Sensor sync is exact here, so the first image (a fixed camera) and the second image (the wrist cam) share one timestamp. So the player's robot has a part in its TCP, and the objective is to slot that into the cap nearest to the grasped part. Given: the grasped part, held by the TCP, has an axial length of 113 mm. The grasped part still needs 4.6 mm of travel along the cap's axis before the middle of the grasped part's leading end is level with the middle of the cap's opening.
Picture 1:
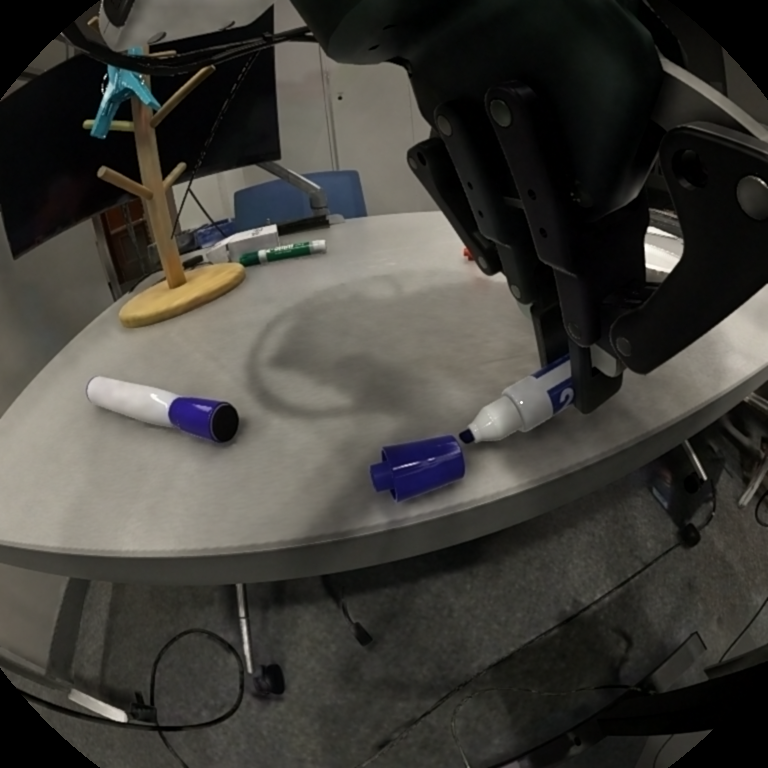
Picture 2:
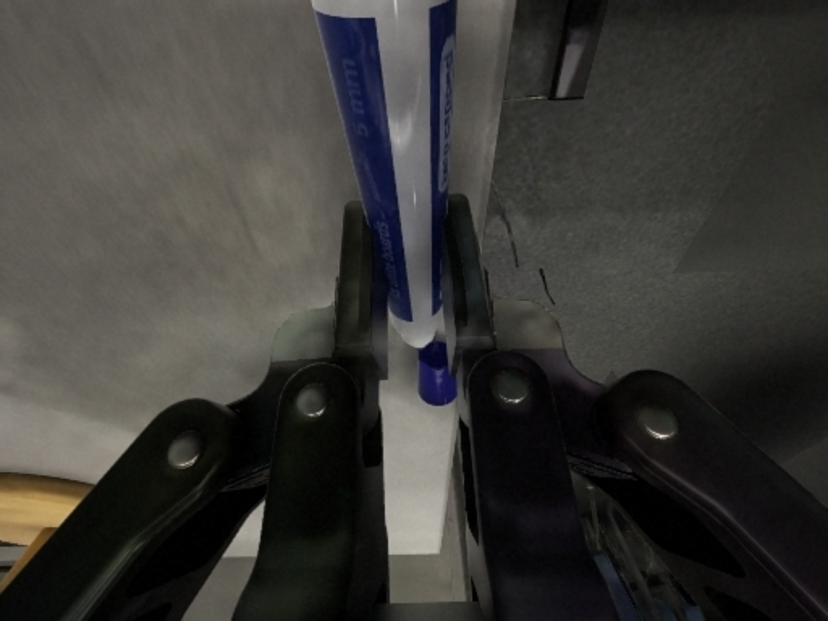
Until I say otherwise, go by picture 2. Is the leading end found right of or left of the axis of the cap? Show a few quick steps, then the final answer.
Leading end at (420,347), cap at (436,354)
Gap along the axis ≈ 4.6 mm
Pushed straight in, it lands at (420,355)
Its miss has a component of 16.0 px left
Scale that way ≈ 2.44 px/mm
Offset = 16.0 / 2.44 = 6.6 mm
So: Left
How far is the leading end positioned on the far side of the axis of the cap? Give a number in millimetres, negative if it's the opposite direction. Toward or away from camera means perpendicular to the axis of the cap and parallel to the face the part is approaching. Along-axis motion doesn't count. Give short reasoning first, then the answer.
Picture 2: leading end at (420,347), cap at (436,354)
Picture 1: leading end at (459,439), cap at (455,456)
Let g be the gap along the axis, d the offset away from picture 2's camera, and s the offset to the right in picture 2
s ≈ -6.6 mm
In picture 2 it looks 2.7 mm out along the axis: 0.67 g + 0.74 d + 0.03 s = 2.7
In picture 1 it looks 3.1 mm out along the axis: 0.95 g - 0.25 d + 0.2 s = 3.1
Solving: g = 4.6 mm, d = -0.2 mm
So: -0.2
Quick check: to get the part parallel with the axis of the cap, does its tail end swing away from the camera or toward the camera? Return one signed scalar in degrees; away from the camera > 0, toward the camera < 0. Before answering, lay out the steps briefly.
If it were straight, the part would be seen about 43° from end-on
It's seen about 26° from end-on
Its tail end leans 43 - 26 = 17° toward the camera, so its leading end points away from the camera
So: 17
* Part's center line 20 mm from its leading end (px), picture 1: (508,413)
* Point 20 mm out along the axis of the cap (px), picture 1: (506,440)
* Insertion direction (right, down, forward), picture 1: [-0.96, 0.21, -0.17]
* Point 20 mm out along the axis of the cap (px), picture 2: (435,317)
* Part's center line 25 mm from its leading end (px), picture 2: (417,314)
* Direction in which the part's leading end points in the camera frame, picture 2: [0.06, 0.54, 0.84]
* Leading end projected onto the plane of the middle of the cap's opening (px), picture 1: (447,442)
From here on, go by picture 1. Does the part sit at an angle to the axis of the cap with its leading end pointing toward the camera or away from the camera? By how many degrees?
14° away
